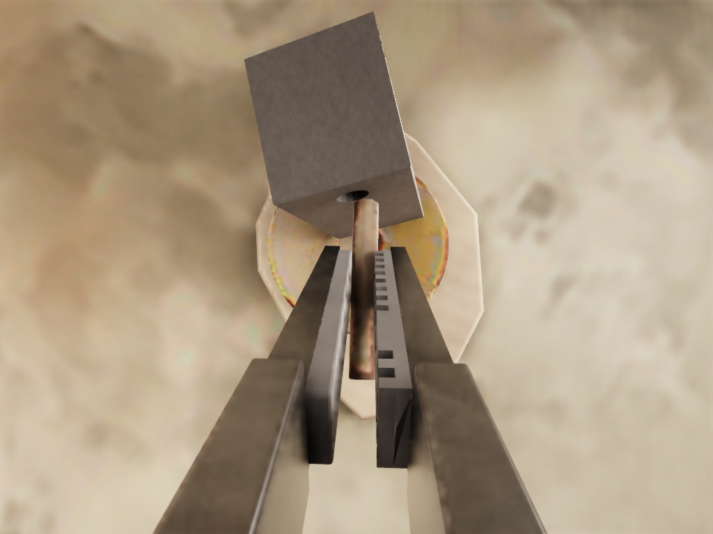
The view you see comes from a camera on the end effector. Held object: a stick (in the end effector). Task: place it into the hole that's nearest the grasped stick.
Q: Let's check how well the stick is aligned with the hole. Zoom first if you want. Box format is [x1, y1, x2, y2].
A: [300, 150, 490, 340]
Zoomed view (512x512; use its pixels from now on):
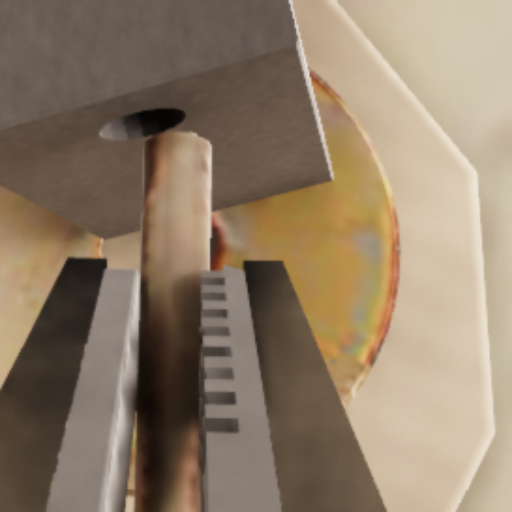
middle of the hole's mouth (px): (142, 124)
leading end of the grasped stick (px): (177, 143)
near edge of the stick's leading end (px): (175, 129)
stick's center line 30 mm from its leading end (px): (171, 461)
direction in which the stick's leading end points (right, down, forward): [0.02, -0.97, 0.25]
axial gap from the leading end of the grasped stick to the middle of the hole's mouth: 3.4 mm
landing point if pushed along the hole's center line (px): (169, 109)
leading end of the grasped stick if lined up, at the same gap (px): (150, 157)
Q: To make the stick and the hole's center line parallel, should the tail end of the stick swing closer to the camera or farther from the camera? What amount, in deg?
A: farther, 9°
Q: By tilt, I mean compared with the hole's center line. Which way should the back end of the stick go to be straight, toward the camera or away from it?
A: Away from the camera, by 9°.
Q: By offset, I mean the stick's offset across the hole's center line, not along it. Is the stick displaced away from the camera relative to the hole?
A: No
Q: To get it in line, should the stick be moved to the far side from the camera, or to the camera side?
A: To the far side from the camera, 2.8 mm.
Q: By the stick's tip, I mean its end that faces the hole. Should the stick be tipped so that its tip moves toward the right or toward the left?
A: Its tip should move toward the left.
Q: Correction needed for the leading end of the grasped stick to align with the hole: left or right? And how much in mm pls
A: left, 2.8 mm
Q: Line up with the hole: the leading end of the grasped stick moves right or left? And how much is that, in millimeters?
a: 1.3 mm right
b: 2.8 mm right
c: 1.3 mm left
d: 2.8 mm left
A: d
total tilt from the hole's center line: 16°
